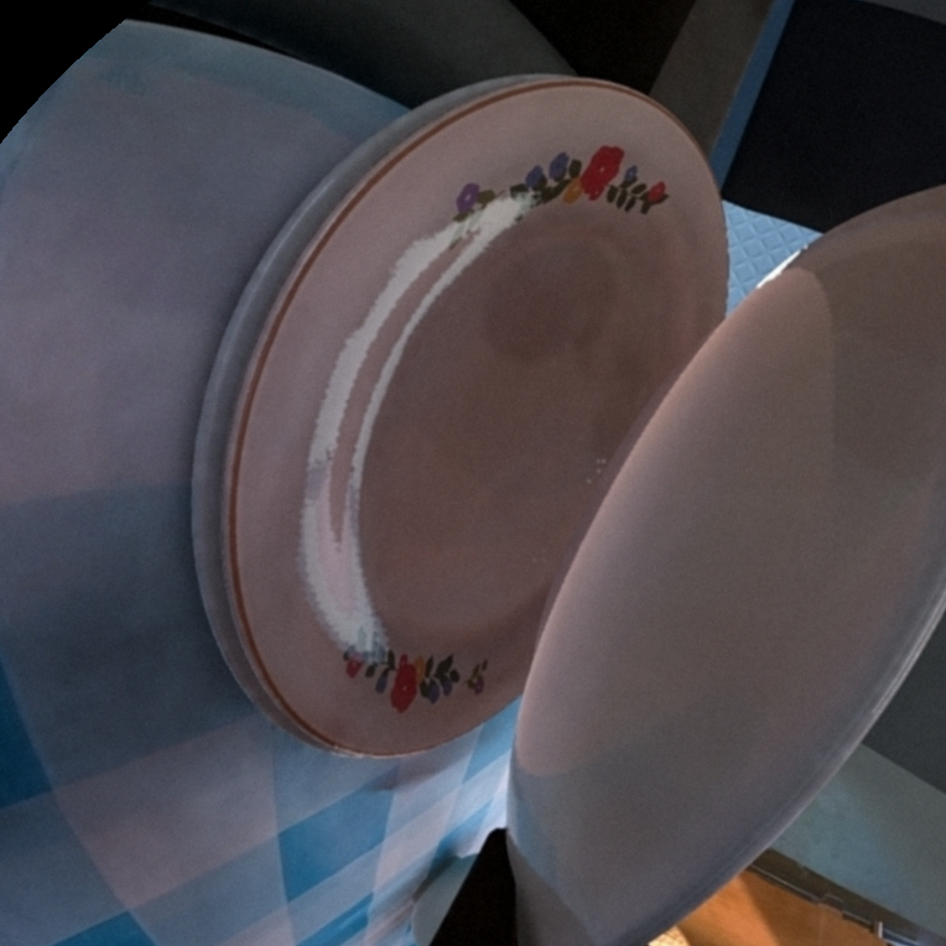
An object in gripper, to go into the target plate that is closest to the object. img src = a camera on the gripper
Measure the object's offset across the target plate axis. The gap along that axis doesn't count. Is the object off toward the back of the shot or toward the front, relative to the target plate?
Toward the back
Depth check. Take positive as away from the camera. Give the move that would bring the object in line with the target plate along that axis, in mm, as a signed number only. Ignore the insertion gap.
-1.5
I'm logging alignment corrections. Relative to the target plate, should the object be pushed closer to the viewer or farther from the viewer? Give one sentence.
It should be pushed closer to the viewer.
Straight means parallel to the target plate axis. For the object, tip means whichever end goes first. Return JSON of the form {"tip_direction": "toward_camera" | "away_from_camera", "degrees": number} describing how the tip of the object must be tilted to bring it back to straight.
{"tip_direction": "toward_camera", "degrees": 3}
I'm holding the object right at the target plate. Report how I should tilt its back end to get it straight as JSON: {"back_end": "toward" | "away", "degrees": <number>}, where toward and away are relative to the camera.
{"back_end": "away", "degrees": 3}
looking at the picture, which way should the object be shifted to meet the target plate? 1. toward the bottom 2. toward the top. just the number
1
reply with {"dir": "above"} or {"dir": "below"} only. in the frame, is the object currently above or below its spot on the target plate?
{"dir": "above"}
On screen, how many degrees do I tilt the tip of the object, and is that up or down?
3°, down
